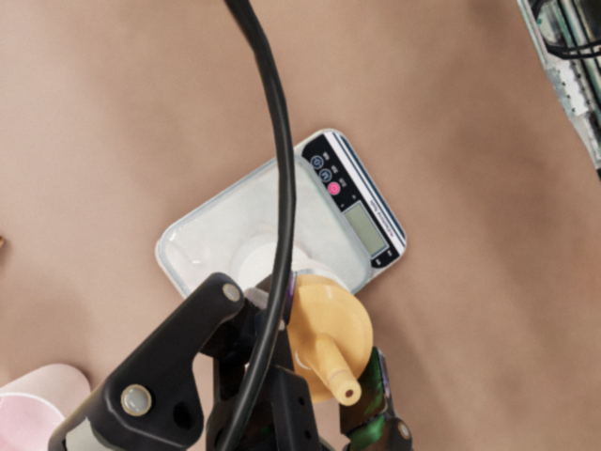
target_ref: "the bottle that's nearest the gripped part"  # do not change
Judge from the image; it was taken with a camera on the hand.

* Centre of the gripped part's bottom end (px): (305, 329)
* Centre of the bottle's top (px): (304, 310)
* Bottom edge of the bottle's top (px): (304, 357)
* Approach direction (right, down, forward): [-0.21, -0.03, 0.98]
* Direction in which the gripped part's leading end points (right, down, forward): [-0.23, -0.11, 0.97]
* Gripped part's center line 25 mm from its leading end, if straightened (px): (319, 347)
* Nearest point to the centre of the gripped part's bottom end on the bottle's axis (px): (314, 321)
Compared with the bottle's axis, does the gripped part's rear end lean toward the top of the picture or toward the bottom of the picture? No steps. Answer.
Down
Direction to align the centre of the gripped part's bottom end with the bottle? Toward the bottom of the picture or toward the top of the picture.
Up
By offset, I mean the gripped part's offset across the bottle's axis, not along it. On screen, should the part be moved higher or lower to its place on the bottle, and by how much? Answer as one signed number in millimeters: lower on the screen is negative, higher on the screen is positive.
+4 mm
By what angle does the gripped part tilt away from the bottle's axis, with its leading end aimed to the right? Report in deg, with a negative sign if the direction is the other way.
-1
